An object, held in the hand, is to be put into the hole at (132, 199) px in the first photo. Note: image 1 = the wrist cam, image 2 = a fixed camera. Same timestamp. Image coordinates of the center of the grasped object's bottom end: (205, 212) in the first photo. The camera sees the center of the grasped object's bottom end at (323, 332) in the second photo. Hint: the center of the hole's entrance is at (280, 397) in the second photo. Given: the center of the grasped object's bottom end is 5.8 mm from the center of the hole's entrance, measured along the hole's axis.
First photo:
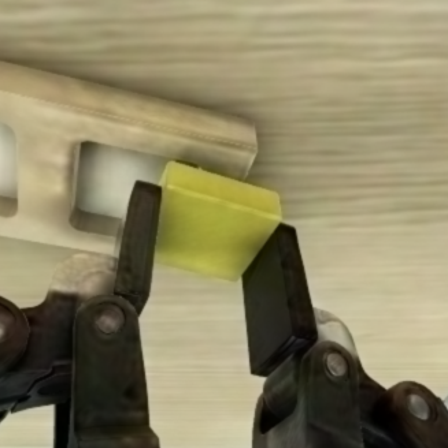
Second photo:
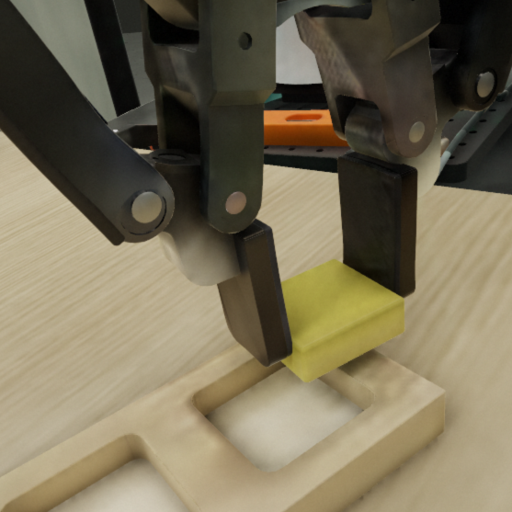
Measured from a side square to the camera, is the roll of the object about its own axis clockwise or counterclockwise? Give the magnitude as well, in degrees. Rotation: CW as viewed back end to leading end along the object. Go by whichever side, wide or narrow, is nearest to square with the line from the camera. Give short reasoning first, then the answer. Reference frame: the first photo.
Across its leading end, its midline runs from (152, 197) to (255, 226)
Square to the camera, that would run from (150, 212) to (261, 212)
So it's rolled about 22° clockwise
Final answer: Clockwise, 22°

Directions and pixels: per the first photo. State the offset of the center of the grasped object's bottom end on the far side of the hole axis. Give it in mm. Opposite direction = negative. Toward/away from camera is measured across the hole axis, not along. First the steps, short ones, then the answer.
The first photo: leading end at (205, 212), hole at (132, 199)
The second photo: leading end at (323, 332), hole at (280, 397)
Let g be the gap along the axis, d the offset away from the first photo's camera, and s the offset to the right in the first photo
s ≈ 21.5 mm
In the first photo it looks 0.0 mm out along the axis: 0.68 g + 0.72 d - 0.08 s = 0.0
In the second photo it looks 15.1 mm out along the axis: 0.74 g - 0.51 d + 0.43 s = 15.1
Solving: g = 5.8 mm, d = -3.1 mm
Final answer: -3.1

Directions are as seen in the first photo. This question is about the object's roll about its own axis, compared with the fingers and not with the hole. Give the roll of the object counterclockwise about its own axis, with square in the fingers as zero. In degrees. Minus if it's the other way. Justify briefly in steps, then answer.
Across its leading end, its midline runs from (152, 197) to (255, 226)
Square in the fingers, that would run from (152, 197) to (255, 226)
So it's rolled about 0°
Final answer: 0

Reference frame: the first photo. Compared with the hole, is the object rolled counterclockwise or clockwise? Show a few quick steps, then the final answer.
Across its leading end, its midline runs from (152, 197) to (255, 226)
Matched to the hole, that would run from (151, 201) to (257, 222)
So it's rolled about 6° clockwise
Final answer: Clockwise

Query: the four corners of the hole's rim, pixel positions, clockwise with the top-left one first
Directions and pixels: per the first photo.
(75, 137), (206, 166), (177, 249), (68, 229)

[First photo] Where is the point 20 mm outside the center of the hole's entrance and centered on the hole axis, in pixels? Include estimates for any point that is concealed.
(124, 250)

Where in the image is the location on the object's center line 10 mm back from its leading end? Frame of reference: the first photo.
(205, 238)

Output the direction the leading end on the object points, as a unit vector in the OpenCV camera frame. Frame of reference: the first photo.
[0.01, -0.72, 0.70]

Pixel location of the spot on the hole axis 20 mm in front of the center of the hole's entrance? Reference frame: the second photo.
(268, 333)

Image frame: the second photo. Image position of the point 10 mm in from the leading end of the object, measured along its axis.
(320, 301)

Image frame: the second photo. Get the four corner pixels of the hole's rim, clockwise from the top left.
(184, 397), (289, 336), (383, 397), (267, 478)

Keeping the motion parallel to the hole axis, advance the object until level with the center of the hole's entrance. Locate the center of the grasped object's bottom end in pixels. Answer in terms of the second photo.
(325, 349)

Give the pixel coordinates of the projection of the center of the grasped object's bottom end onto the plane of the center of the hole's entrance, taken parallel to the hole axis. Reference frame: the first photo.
(205, 199)
